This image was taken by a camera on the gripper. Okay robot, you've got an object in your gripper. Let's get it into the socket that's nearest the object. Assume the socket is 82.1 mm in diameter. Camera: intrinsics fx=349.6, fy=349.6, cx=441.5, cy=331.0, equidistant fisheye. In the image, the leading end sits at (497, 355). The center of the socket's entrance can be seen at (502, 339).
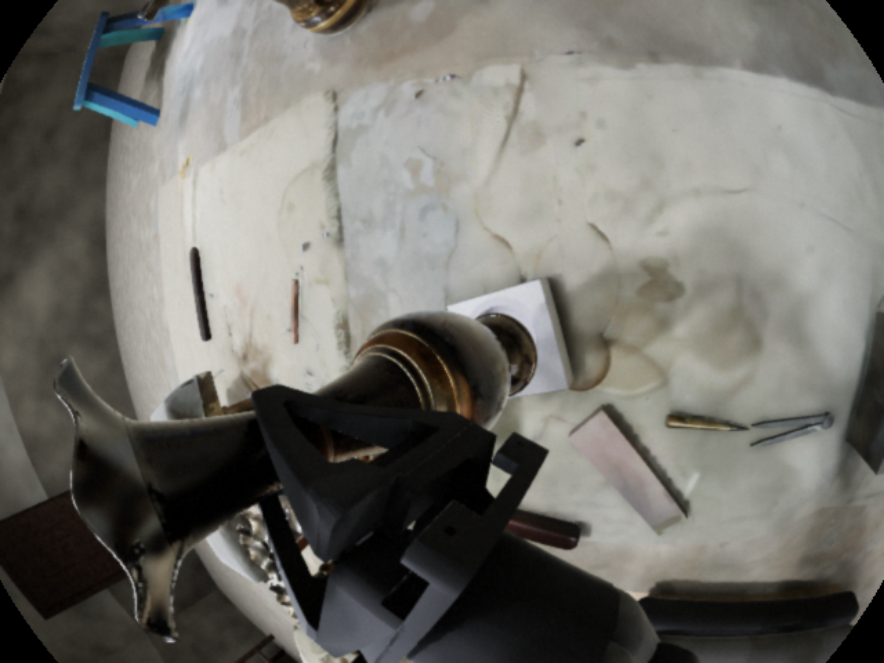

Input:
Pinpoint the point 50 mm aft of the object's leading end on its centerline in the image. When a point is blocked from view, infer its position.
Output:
(471, 366)
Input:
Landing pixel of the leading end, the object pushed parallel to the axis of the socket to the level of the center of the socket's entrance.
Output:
(525, 332)
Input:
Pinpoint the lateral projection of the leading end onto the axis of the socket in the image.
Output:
(470, 362)
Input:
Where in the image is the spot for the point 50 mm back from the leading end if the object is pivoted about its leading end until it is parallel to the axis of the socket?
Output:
(476, 372)
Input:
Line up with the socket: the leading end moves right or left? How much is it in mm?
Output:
Left, 27.2 mm
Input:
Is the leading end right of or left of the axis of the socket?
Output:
Right
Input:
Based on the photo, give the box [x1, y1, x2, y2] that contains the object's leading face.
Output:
[460, 313, 537, 396]
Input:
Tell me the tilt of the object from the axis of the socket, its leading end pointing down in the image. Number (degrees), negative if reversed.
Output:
5
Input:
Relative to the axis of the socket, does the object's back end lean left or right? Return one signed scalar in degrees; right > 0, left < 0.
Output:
-4
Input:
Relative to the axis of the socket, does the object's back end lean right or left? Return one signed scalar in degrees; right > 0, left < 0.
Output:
-4
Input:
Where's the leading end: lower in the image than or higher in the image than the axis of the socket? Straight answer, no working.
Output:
Higher
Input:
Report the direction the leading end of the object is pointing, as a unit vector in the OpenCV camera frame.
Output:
[0.54, -0.12, 0.83]
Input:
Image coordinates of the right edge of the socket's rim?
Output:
(535, 343)
